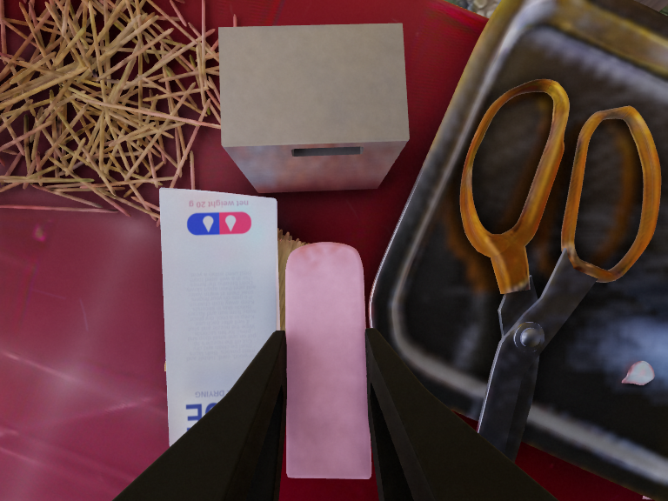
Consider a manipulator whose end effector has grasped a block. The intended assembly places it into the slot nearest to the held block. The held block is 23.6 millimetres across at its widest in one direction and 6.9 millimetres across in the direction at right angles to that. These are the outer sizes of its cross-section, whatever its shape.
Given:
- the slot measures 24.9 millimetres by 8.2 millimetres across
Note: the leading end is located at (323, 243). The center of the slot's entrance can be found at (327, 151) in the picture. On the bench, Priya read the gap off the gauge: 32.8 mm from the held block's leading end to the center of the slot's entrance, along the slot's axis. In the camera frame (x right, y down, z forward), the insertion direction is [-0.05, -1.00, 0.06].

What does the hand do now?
Tilt the block's back end 6° away from the camera, pivoting on its leading end. Twist it 8° clockwise, as seen from its back end. Shift the block 2.5 mm right and 11.4 mm away from the camera. Then push it straight in.
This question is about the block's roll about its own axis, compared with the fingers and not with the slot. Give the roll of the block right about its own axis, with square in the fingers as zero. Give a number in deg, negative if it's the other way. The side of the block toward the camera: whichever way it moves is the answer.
-8
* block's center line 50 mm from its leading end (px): (328, 413)
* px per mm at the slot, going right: 2.9
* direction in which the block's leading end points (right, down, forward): [-0.03, -0.98, 0.18]
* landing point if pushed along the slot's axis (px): (319, 140)
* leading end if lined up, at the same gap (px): (331, 245)
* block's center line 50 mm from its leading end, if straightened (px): (331, 407)
